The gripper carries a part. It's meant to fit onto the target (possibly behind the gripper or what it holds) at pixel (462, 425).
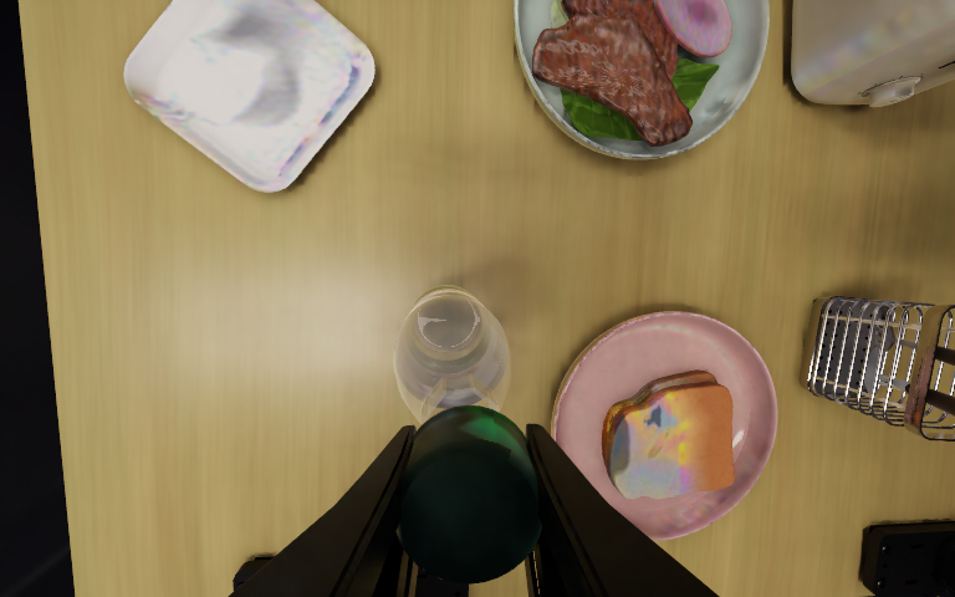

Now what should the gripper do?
Swing the part's tail end 3.5 degrees to the right and 2.3 degrees away from the viewer, pivoting on its leading end. Then push it straight on.

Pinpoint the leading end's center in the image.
(468, 469)

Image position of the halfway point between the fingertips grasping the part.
(468, 446)

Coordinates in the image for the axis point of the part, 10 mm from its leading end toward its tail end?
(469, 492)

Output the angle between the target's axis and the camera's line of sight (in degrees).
24.7 degrees

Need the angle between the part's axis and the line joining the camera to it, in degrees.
28.4 degrees

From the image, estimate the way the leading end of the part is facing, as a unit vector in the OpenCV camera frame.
[-0.04, -0.07, 1.00]

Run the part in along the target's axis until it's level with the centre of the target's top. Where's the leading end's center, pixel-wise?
(462, 425)
